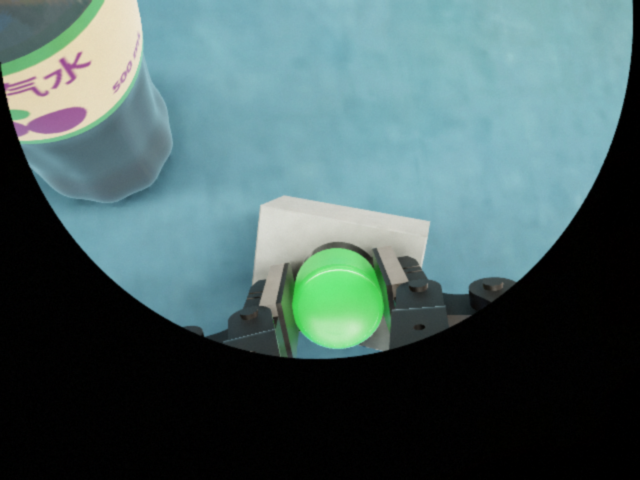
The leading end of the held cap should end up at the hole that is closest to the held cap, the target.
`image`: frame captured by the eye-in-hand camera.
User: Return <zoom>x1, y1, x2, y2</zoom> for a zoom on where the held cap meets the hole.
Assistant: <zoom>240, 210, 420, 390</zoom>
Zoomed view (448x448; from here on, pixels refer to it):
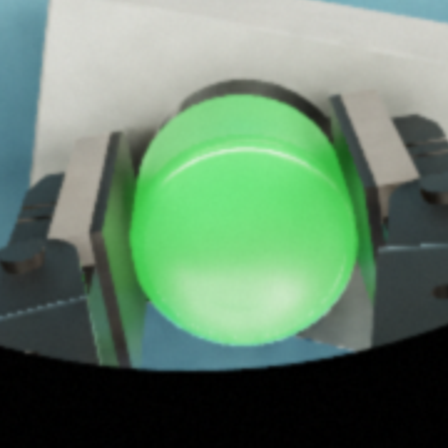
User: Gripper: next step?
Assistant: Swing the held cap's tail end 14 degrees to the left and 4 degrees toward the top of the picture, pivoting on its leading end. Then push it straight in.
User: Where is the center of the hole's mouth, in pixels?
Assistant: [249, 181]
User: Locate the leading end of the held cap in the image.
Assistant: [240, 193]
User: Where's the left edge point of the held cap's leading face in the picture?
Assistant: [137, 195]
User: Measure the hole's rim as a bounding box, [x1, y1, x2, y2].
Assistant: [148, 80, 353, 279]
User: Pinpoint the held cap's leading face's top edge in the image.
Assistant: [241, 95]
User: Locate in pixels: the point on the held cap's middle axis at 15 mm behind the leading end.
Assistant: [243, 235]
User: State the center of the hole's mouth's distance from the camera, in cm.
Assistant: 18.6 cm
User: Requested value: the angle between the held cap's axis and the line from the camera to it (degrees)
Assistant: 22 degrees
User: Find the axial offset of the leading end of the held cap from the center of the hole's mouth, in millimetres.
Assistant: 7 mm
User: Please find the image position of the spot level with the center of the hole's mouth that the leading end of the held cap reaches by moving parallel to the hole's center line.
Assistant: [249, 180]
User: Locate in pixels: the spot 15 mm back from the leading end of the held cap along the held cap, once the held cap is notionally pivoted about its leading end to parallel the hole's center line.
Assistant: [217, 227]
